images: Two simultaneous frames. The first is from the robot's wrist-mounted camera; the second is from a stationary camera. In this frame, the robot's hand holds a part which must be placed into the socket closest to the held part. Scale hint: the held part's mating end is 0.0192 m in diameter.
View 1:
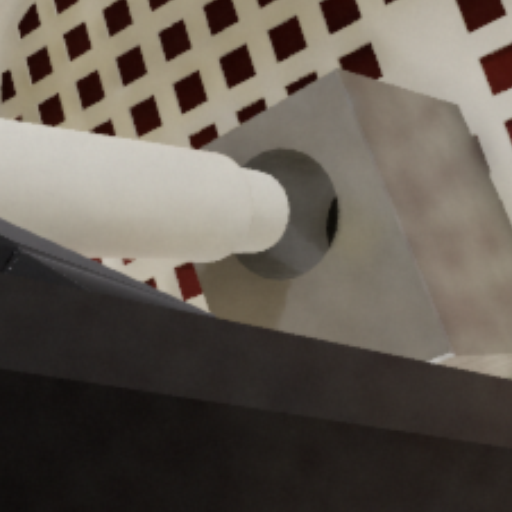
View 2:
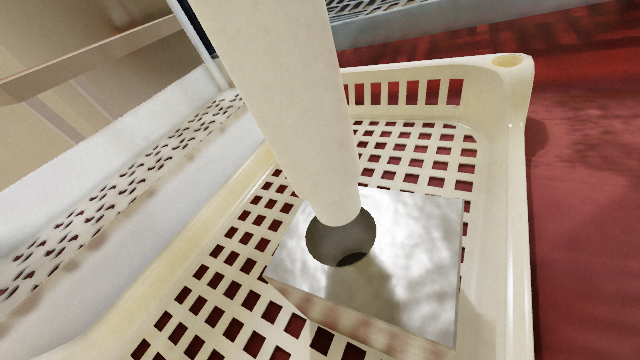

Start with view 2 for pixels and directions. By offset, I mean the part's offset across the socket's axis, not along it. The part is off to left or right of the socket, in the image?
Right
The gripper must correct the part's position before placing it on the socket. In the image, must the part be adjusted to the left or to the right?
To the left
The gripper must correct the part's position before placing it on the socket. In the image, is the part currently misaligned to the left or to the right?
To the right
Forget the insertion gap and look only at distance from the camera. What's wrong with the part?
Too far from the camera.
